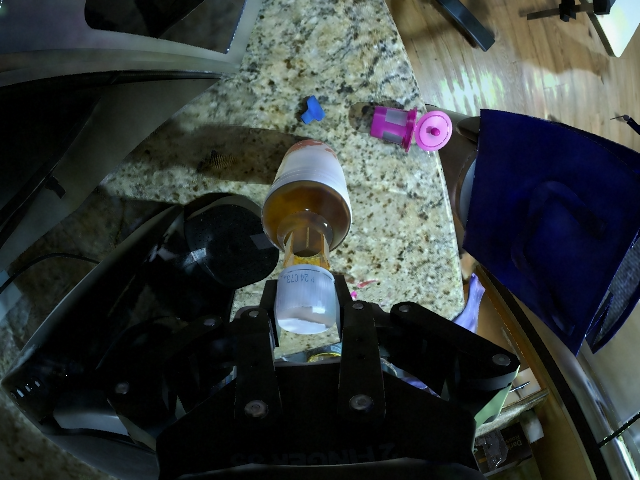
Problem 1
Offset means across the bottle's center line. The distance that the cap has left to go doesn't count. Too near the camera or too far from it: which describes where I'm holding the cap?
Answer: Too far from it.

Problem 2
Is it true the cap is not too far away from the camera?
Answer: No

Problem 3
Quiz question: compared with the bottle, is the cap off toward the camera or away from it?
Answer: Away from it

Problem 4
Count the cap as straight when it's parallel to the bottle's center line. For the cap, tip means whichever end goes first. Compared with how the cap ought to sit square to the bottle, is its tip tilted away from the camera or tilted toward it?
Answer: Toward it

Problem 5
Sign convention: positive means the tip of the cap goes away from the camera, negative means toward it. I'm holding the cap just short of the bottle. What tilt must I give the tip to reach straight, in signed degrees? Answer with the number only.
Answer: 15
